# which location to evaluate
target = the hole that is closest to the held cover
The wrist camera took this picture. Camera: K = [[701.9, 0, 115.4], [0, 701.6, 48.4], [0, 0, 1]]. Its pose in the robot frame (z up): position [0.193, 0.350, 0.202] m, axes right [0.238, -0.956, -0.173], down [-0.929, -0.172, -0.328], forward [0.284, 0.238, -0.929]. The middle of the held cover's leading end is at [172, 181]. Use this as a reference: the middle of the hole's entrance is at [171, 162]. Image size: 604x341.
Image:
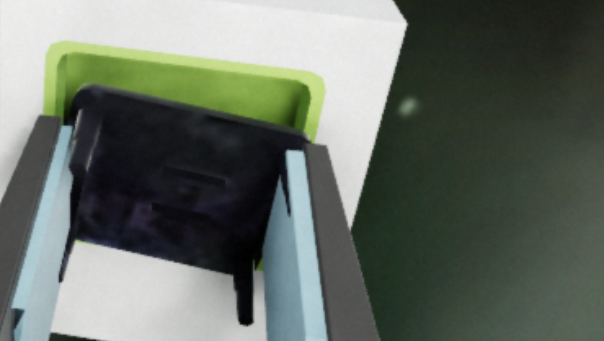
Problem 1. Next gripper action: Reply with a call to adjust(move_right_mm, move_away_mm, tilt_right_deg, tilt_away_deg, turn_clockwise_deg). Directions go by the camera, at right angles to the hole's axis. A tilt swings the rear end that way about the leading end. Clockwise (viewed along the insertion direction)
adjust(-0.6, -0.8, -1, -8, -8)
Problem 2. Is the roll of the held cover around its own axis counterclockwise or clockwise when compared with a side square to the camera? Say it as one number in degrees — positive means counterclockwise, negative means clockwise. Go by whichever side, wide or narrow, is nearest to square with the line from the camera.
-10
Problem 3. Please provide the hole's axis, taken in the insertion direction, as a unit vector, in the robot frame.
[0.67, 0.16, -0.72]
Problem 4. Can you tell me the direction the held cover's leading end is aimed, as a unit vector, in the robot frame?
[0.76, 0.18, -0.62]
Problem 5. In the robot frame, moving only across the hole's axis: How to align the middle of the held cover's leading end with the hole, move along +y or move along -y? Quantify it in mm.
0.6 mm +y
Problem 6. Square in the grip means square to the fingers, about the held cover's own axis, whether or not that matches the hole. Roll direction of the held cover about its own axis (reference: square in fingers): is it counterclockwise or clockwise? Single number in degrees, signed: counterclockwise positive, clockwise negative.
-9
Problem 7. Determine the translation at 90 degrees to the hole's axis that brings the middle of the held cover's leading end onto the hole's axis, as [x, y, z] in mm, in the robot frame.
[0.5, 0.6, 0.6]
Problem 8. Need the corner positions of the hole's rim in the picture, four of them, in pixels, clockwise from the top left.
[57, 49], [315, 82], [274, 264], [49, 230]
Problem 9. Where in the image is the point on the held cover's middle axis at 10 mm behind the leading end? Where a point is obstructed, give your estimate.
[169, 218]
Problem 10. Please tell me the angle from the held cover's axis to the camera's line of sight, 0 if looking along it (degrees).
43
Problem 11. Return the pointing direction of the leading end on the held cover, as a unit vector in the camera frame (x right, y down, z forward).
[0.11, -0.54, 0.84]
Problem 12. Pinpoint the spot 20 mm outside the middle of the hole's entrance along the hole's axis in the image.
[164, 225]
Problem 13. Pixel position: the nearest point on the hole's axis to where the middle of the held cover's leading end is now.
[169, 177]
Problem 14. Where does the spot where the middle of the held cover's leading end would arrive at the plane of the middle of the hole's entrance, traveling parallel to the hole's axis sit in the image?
[173, 166]
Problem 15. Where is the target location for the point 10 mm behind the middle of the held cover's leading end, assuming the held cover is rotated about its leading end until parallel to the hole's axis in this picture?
[168, 212]
